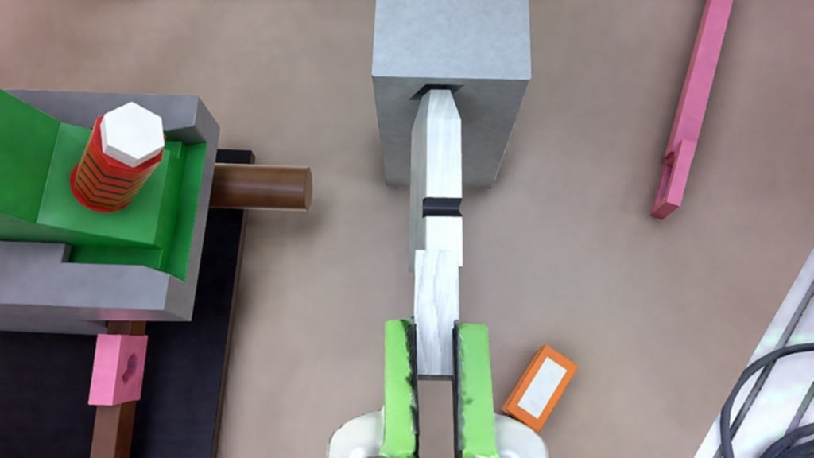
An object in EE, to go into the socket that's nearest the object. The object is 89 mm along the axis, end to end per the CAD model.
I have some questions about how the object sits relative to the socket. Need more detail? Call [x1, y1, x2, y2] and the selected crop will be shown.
[350, 10, 620, 280]
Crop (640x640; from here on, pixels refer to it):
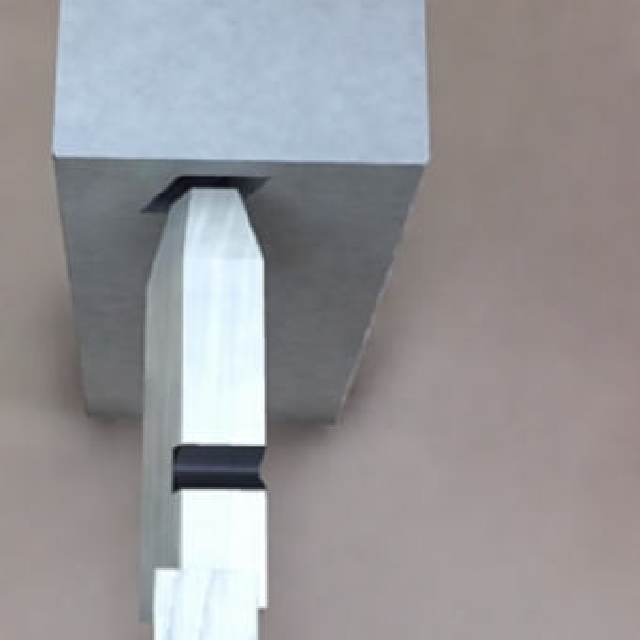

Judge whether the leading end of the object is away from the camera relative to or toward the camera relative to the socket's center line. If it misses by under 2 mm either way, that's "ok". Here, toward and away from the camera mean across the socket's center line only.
ok

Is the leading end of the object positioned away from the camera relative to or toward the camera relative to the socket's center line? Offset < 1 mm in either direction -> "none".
Toward

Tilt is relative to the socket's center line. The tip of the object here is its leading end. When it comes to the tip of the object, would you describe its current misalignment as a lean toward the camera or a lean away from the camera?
Away

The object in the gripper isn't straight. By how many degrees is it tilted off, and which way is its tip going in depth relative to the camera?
3°, tip away from the camera

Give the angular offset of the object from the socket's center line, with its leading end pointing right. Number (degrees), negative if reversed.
-1

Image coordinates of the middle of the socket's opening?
[203, 195]

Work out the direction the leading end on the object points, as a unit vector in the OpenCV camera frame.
[0.02, -0.94, 0.34]

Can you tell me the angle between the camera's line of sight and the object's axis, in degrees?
57°

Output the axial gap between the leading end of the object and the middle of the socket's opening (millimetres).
1 mm

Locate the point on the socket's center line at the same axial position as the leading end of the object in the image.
[203, 201]

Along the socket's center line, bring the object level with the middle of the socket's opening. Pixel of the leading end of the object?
[204, 189]

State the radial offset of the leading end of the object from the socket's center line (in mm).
2 mm
